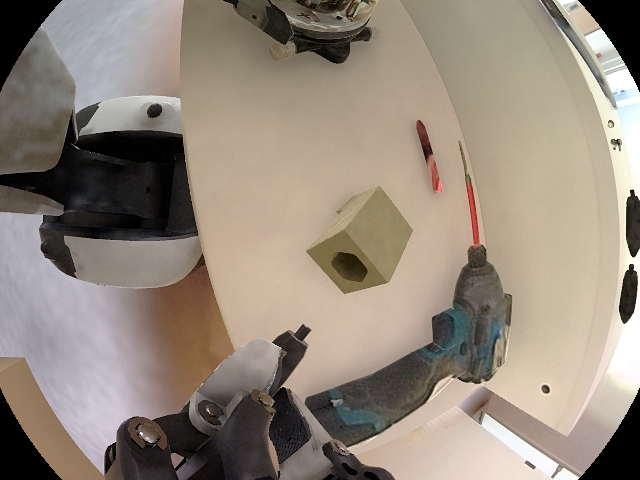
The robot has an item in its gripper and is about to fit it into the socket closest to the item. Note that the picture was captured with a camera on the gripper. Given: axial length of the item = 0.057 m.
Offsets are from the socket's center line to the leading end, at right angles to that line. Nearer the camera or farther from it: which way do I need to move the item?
Nearer the camera.

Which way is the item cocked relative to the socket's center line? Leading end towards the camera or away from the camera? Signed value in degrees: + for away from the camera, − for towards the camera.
-28

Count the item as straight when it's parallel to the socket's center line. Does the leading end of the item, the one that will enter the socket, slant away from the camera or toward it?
toward
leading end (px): (307, 326)
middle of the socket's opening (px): (348, 267)
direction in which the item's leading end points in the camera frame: [0.61, -0.77, 0.18]
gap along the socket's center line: 35.0 mm
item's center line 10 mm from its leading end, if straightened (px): (295, 343)
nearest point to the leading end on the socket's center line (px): (312, 319)
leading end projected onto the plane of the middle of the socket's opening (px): (342, 277)
